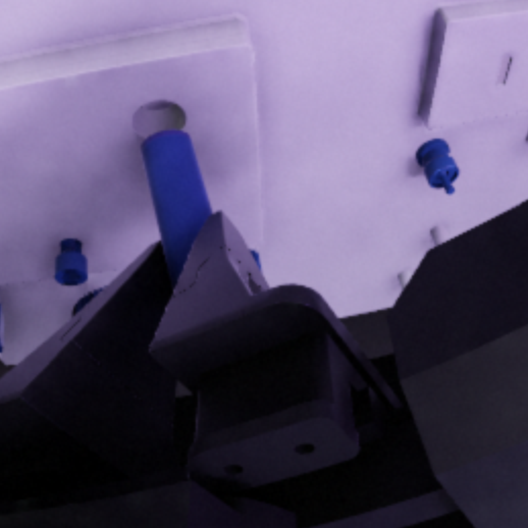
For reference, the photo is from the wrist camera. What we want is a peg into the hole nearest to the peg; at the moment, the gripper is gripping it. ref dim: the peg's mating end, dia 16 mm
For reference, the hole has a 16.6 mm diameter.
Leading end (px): [165, 143]
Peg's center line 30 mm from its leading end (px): [188, 231]
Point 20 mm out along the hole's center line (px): [165, 169]

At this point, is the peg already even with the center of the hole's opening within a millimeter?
No
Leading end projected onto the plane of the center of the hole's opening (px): [163, 125]
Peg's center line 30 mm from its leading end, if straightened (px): [175, 223]
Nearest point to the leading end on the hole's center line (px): [161, 139]

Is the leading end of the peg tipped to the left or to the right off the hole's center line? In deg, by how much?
Left, 6°

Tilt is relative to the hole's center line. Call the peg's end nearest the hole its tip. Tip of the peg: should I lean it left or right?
Right.

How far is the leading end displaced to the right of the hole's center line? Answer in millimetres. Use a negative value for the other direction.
1.0

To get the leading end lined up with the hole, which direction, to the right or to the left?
Left

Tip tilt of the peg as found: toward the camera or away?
As found, the tip is tilted 10° toward the camera.

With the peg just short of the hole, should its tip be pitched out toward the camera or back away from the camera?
Back away from the camera
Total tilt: 12°
